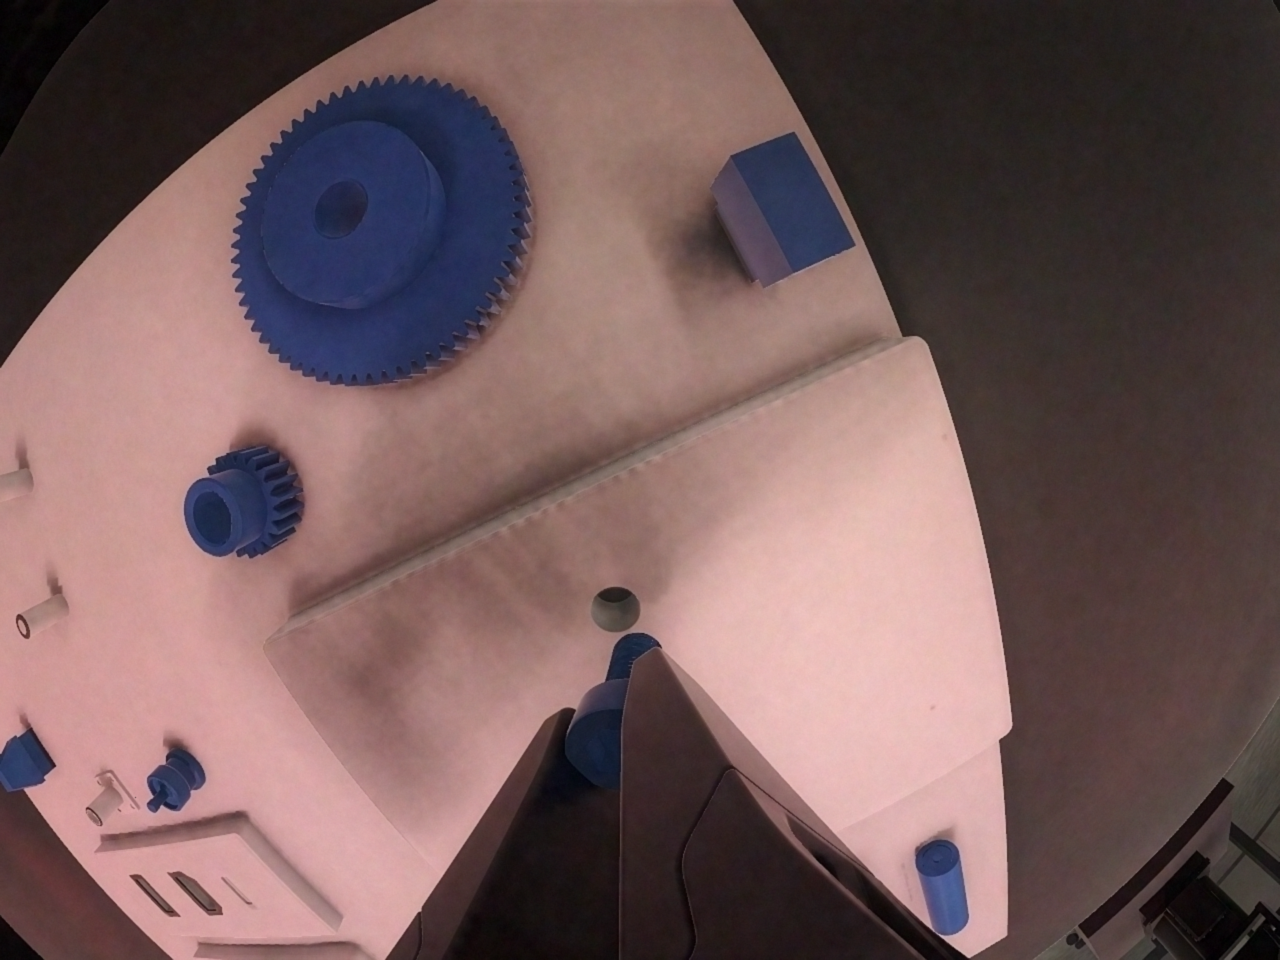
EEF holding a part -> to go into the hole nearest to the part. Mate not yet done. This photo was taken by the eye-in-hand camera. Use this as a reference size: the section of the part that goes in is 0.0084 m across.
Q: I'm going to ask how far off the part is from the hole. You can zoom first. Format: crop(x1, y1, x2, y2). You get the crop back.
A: crop(550, 570, 690, 710)
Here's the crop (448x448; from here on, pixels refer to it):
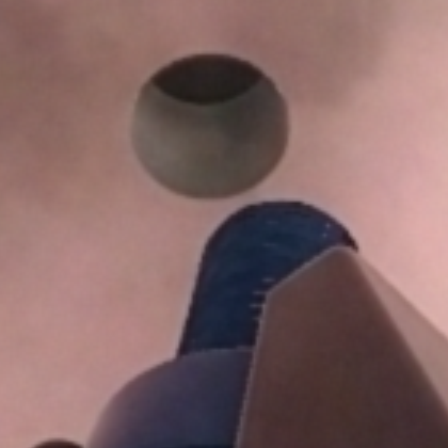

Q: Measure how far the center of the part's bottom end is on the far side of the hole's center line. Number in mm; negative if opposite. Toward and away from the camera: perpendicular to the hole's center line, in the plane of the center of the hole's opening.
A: 3

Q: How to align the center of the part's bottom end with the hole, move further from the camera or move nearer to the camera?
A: Nearer

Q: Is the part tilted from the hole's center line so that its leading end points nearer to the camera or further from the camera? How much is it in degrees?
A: 3° further

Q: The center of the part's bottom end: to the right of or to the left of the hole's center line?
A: Right

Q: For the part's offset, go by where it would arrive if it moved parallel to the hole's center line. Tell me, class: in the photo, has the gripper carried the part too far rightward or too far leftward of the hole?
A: It has carried it too far rightward.

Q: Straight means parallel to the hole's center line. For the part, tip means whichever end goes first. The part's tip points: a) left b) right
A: b

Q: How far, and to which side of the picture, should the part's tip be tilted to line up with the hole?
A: 8° to the left

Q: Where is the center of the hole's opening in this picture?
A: (209, 128)

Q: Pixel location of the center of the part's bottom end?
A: (282, 268)

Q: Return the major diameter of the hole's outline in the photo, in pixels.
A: 157

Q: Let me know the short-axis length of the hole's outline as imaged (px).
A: 142

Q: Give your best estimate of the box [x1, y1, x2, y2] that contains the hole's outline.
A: [131, 56, 288, 198]

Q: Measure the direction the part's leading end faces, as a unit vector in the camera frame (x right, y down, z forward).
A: [0.08, -0.15, 0.99]

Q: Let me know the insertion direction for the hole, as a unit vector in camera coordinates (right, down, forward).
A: [-0.06, -0.19, 0.98]

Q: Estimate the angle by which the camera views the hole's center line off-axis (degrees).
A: 24

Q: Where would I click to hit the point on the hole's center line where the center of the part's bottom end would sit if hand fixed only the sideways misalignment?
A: (215, 221)

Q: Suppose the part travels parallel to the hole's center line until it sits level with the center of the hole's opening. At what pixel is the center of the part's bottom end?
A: (270, 172)
